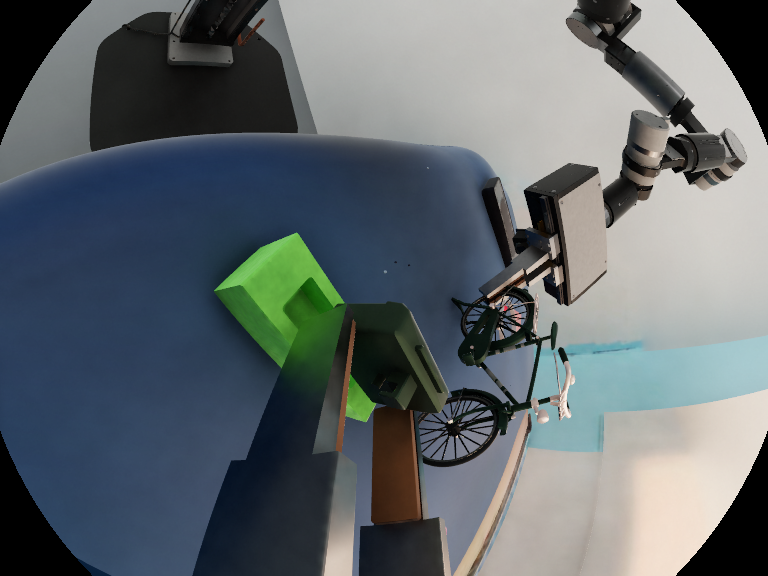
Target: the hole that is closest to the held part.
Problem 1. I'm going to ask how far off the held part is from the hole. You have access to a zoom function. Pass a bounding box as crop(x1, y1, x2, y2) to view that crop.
crop(230, 160, 490, 420)
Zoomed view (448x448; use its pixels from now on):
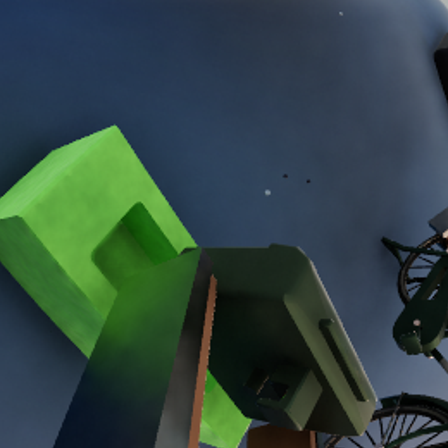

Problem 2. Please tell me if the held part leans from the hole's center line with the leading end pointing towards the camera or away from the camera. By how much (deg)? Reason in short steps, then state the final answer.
If it were straight, the held part would be seen about 46° from end-on
It's seen about 47° from end-on
Its tail end leans 47 - 46 = 1° away from the camera, so its leading end points towards the camera
Answer: towards, 1°

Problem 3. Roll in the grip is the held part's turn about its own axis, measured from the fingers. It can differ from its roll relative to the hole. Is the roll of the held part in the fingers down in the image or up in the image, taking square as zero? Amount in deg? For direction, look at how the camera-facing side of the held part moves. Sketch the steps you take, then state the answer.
Across its leading end, its midline runs from (200, 362) to (231, 317)
Square in the fingers, that would run from (200, 363) to (231, 317)
So it's rolled about 2° up in the image
Answer: up, 2°

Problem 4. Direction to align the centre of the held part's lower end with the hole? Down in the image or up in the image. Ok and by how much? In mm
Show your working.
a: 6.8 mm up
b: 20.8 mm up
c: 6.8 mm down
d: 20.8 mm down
Leading end at (216, 339), hole at (175, 304)
Gap along the axis ≈ 8.8 mm
Pushed straight in, it lands at (189, 336)
Its miss has a component of 29.9 px down in the image
Scale that way ≈ 4.39 px/mm
Offset = 29.9 / 4.39 = 6.8 mm
Answer: a

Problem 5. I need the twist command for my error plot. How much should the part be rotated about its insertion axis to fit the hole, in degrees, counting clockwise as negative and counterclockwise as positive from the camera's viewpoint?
3°

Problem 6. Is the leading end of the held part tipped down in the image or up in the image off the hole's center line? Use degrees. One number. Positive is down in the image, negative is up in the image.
0

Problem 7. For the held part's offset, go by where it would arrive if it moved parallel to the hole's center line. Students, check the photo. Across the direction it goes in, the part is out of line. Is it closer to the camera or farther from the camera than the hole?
Farther

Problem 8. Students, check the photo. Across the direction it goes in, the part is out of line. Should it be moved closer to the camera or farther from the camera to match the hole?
Closer

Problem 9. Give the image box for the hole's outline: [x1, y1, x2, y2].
[87, 198, 242, 395]

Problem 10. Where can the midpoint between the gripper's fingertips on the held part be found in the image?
(234, 366)

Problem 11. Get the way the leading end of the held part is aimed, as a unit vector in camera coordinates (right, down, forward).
[-0.79, 0.08, 0.61]
